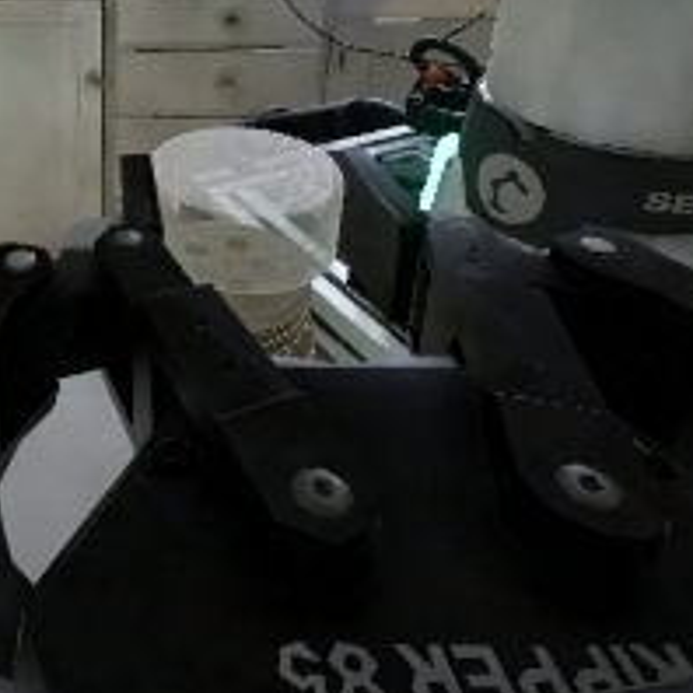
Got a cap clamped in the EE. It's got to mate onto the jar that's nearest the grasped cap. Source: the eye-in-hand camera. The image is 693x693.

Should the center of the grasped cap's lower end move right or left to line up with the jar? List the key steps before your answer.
Bottom at (238,234), jar at (226,263)
Gap along the axis ≈ 8.6 mm
Pushed straight on, it lands at (236,264)
Its miss has a component of 9.7 px right
Scale that way ≈ 4.25 px/mm
Offset = 9.7 / 4.25 = 2.3 mm
Answer: Left

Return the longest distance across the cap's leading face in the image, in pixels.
192 px

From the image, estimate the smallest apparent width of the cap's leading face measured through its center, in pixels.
104 px

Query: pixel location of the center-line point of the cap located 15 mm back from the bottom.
(241,179)

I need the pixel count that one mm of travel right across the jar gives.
4.2

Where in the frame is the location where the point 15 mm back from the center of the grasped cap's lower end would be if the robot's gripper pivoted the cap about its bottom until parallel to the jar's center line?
(242,179)
